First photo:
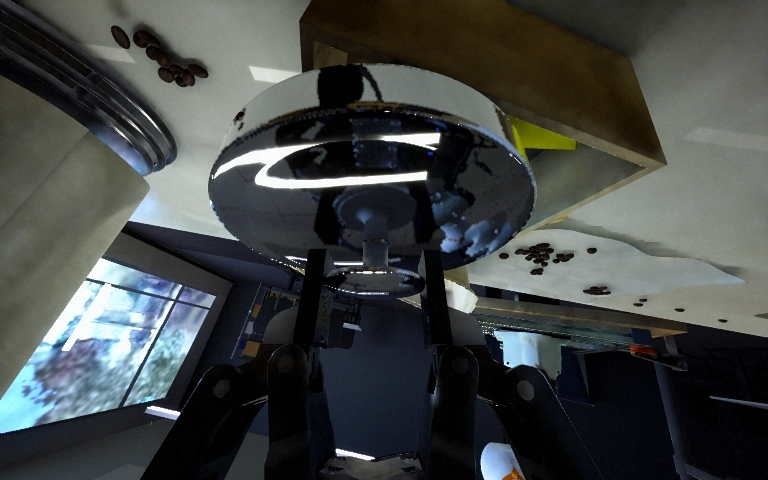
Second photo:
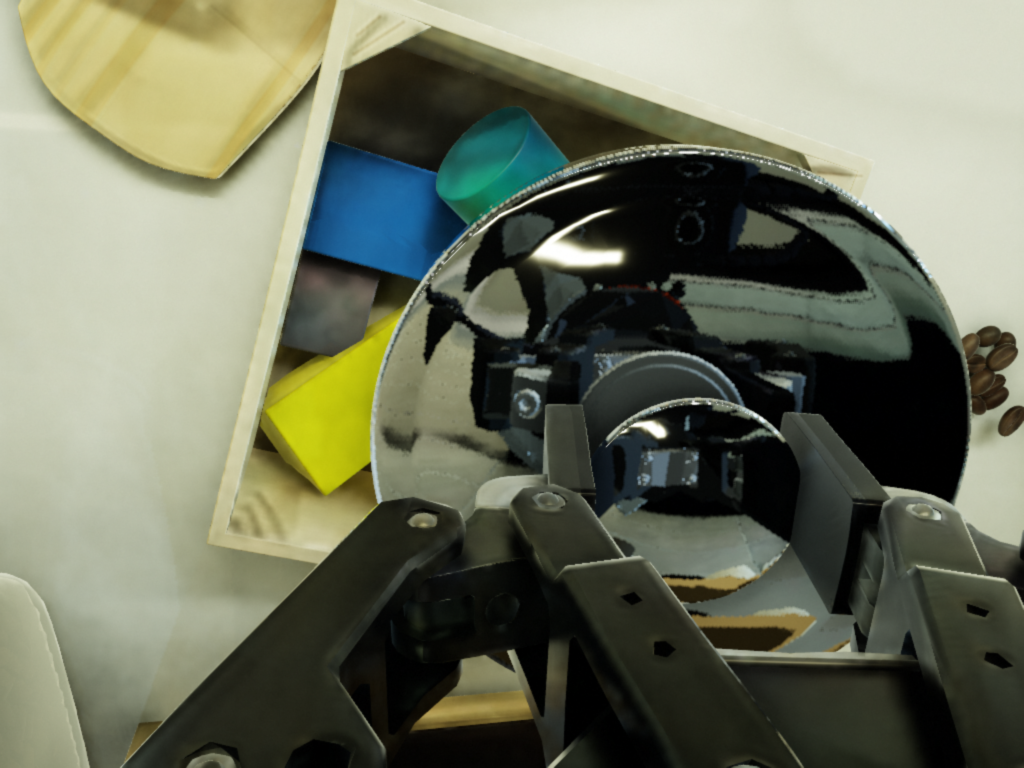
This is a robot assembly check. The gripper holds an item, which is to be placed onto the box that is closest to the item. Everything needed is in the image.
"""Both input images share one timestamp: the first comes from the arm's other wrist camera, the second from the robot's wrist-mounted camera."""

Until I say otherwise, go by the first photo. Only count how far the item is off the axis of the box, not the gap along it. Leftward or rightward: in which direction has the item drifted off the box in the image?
Leftward
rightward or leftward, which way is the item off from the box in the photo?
leftward
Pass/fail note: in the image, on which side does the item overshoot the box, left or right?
Left
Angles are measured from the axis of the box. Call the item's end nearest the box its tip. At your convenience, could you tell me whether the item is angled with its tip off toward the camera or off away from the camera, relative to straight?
Away
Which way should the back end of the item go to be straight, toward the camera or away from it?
Away from the camera, by 3°.
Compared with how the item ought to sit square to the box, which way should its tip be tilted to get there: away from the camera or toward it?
Toward it
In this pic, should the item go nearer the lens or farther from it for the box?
Farther
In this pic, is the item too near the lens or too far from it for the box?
Too near
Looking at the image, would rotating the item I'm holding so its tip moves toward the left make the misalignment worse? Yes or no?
Yes
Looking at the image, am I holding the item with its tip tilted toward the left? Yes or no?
Yes
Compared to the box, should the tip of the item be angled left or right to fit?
Right.
